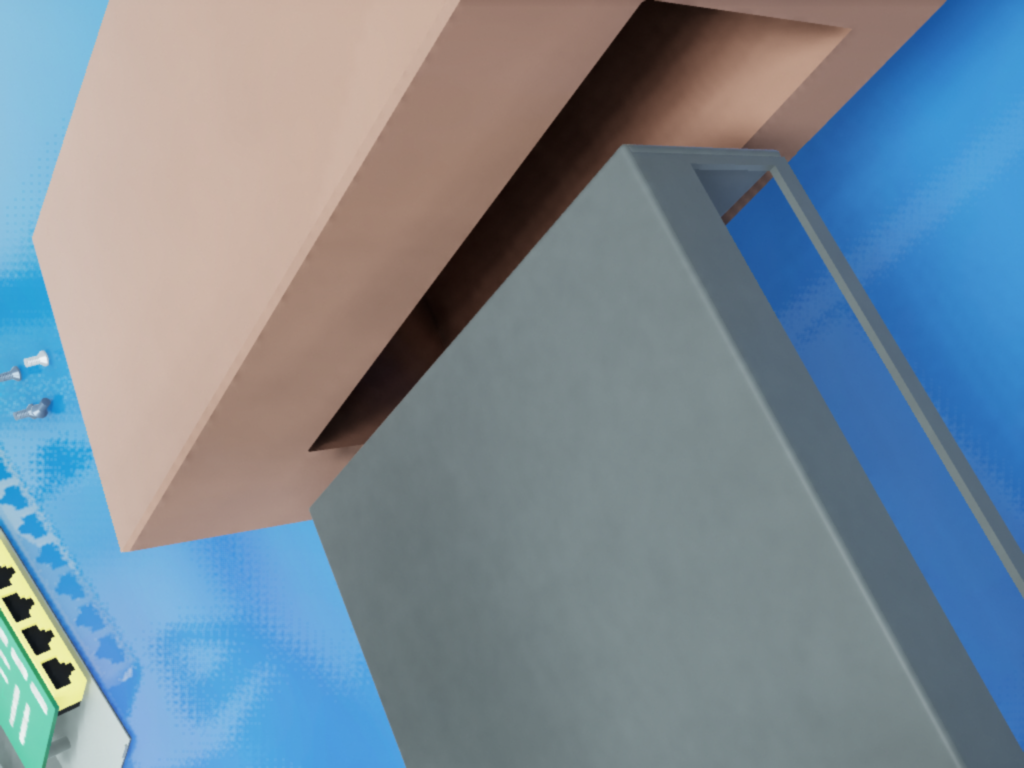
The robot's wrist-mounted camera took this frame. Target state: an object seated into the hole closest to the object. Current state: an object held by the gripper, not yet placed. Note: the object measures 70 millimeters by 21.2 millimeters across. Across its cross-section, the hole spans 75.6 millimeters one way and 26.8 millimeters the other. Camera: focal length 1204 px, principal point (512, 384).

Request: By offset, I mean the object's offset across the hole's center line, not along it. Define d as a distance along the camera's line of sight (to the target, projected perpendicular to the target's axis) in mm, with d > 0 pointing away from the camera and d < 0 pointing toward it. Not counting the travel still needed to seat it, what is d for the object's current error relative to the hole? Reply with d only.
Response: 4.0
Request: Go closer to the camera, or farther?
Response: Closer.
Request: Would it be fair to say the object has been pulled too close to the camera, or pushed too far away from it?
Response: pushed
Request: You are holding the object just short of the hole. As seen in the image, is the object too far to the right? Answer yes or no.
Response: No
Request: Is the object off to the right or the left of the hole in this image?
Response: The left
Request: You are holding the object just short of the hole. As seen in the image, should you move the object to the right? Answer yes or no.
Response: Yes
